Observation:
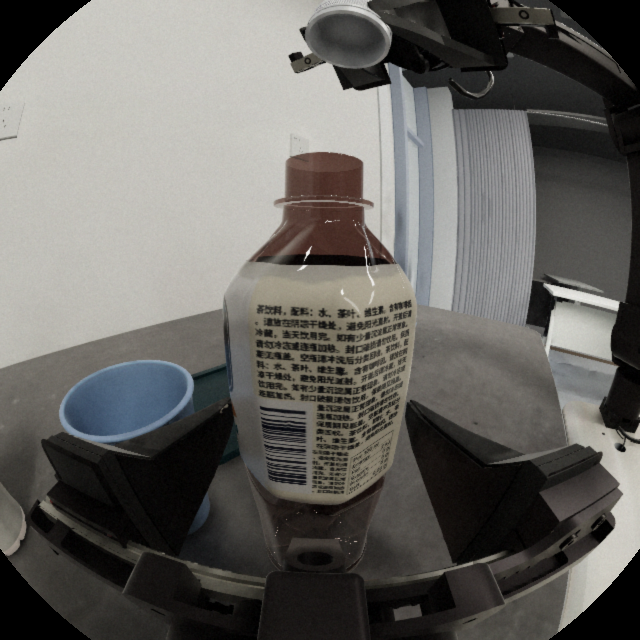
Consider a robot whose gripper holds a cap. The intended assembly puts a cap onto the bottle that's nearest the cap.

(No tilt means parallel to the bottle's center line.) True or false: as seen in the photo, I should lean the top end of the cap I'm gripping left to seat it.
True
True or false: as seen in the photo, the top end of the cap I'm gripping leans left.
False
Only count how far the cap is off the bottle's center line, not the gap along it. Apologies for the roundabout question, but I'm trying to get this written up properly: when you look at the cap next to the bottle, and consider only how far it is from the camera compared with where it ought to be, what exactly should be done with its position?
Move it farther from the camera
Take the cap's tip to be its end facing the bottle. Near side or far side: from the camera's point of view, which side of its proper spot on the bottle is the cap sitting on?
Near side
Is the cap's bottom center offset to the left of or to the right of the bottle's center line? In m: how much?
Right, 0.007 m
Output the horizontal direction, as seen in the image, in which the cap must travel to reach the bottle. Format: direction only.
left
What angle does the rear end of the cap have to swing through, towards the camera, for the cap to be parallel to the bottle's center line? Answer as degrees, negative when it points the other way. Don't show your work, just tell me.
11.1
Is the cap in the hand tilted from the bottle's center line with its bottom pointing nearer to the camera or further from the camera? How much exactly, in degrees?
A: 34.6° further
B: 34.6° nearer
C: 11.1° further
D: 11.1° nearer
D
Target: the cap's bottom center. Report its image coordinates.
(346, 41)
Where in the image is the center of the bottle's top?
(324, 163)
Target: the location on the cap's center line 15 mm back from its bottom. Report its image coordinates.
(352, 22)
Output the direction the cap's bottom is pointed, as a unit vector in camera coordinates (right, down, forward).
[-0.20, 0.97, 0.11]
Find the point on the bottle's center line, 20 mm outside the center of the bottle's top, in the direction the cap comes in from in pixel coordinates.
(325, 109)
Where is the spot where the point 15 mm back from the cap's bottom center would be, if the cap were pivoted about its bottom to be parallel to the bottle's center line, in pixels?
(346, 16)
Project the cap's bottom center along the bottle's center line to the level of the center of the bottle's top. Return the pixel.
(347, 161)
